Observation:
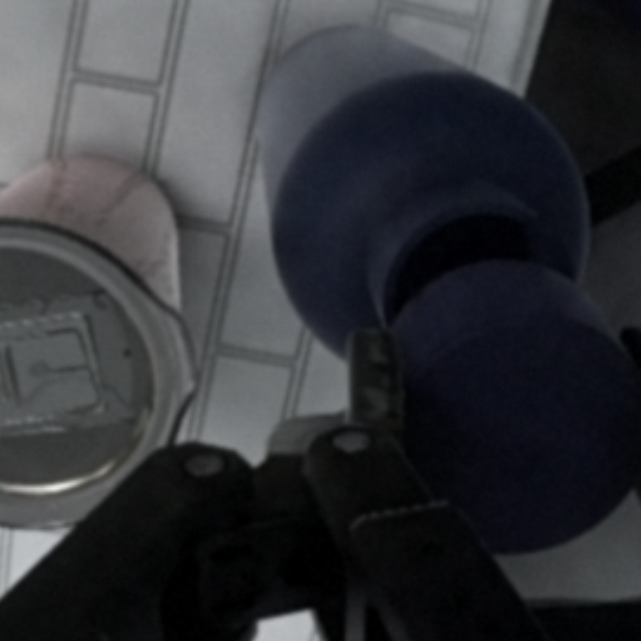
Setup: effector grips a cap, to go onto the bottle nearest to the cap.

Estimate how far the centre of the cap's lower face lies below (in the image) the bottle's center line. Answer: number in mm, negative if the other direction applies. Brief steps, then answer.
Leading end at (496, 371), bottle at (481, 300)
Gap along the axis ≈ 9.0 mm
Pushed straight on, it lands at (484, 352)
Its miss has a component of 52.3 px down in the image
Scale that way ≈ 5.11 px/mm
Offset = 52.3 / 5.11 = 10.2 mm
Answer: 10.2
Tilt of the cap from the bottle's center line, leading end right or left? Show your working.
Leading end at (496, 371)
20 mm back along its center line: (515, 423)
If it were straight, that would be at (526, 420)
The difference has a component of 10.8 px left
At about 6.0 px/mm, that's 10.8 / 6.0 = 1.8 mm
Its back end leans asin(1.8 / 20) = 5° that way, so its leading end points right
Answer: right
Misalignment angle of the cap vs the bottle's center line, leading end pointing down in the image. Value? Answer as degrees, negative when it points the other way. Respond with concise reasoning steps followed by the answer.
Leading end at (496, 371)
20 mm back along its center line: (515, 423)
If it were straight, that would be at (526, 420)
The difference has a component of 2.7 px down in the image
At about 5.65 px/mm, that's 2.7 / 5.65 = 0.5 mm
Its back end leans asin(0.5 / 20) = 1° that way, so its leading end points up in the image
Answer: -1
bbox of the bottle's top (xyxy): [381, 202, 576, 391]
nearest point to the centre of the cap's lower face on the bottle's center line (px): (492, 317)
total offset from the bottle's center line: 10.3 mm
